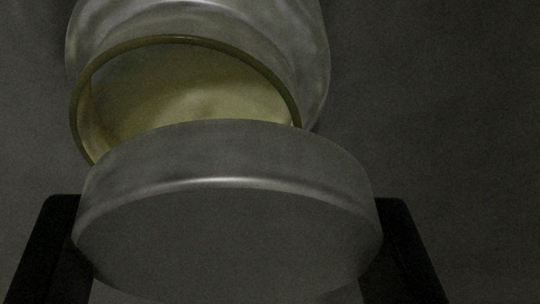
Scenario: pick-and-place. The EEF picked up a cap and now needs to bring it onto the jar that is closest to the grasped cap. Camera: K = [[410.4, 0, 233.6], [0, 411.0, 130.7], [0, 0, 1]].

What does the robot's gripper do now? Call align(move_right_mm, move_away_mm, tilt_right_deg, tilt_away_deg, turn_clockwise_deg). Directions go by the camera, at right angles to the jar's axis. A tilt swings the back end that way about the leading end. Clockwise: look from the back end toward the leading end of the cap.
align(-12.5, -3.2, -5, -9, 0)
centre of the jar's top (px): x=185, y=141
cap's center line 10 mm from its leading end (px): x=227, y=250
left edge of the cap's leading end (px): x=85, y=201
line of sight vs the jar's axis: 43°
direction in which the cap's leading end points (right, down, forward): [-0.01, -0.77, 0.63]
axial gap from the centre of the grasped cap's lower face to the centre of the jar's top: 17.1 mm
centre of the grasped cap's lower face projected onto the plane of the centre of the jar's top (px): x=232, y=157
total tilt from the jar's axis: 11°
